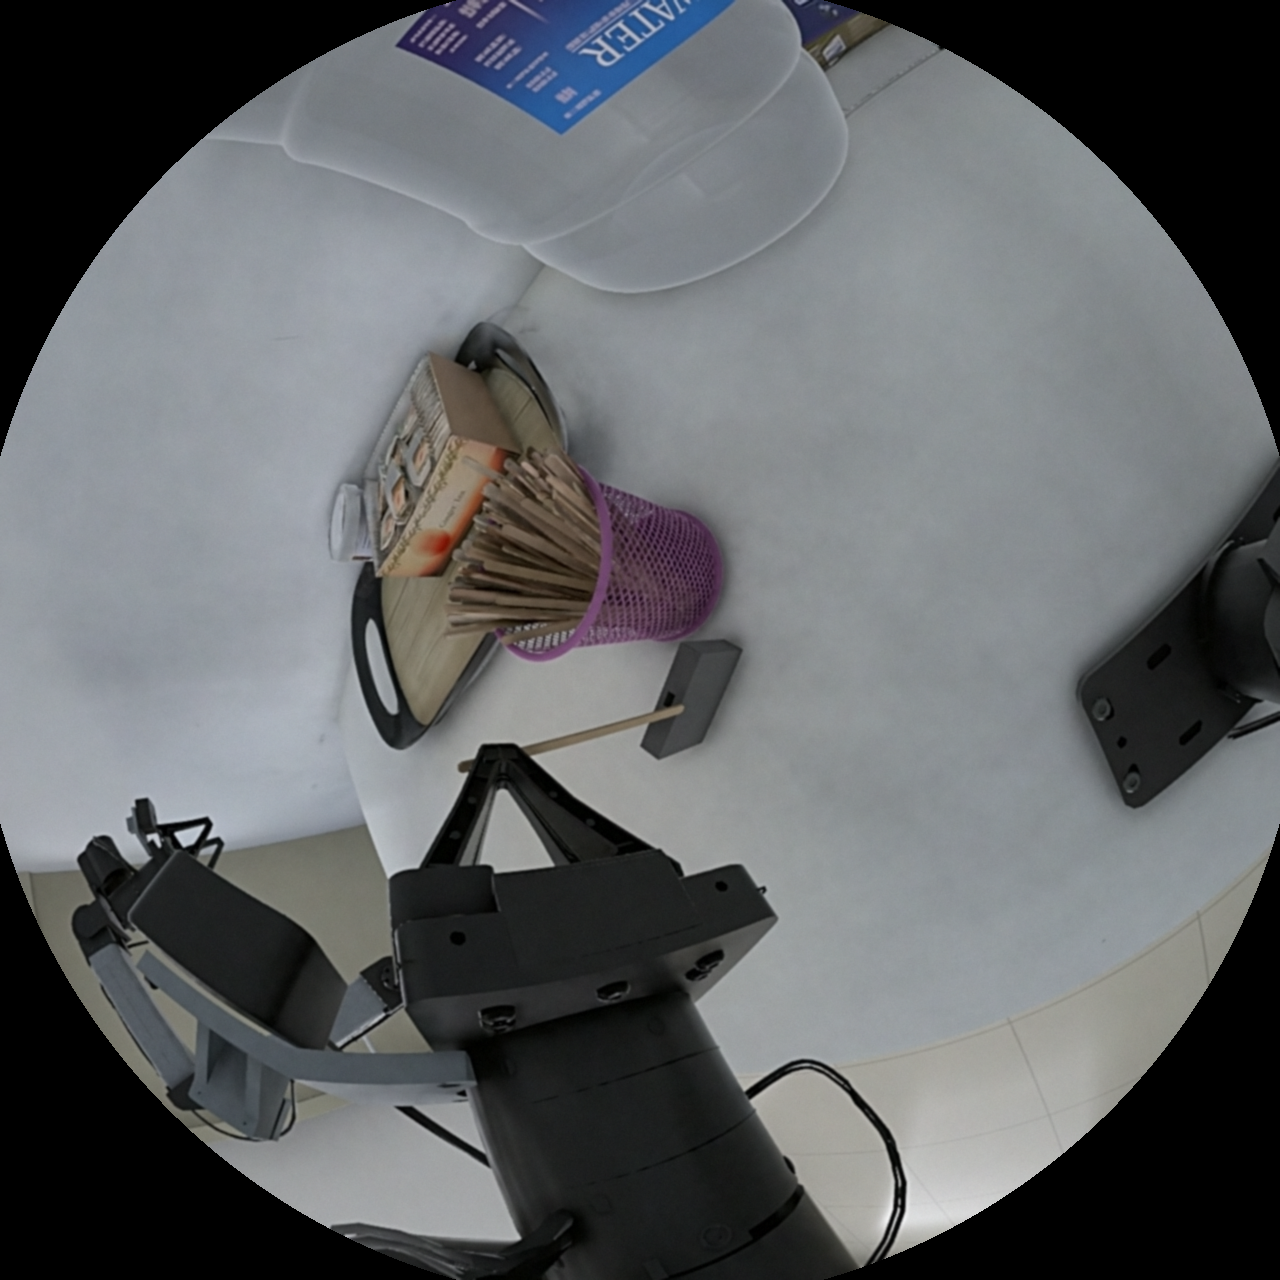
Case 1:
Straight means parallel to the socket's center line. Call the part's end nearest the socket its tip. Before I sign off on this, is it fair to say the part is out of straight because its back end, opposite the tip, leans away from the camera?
Yes
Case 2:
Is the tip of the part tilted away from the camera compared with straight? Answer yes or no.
no
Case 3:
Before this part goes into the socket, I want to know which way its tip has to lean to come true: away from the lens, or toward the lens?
Away from the lens
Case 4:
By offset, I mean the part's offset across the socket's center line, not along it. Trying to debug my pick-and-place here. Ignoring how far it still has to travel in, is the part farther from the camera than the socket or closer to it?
Closer
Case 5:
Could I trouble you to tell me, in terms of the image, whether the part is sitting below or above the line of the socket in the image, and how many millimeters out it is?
Below, 5.3 mm
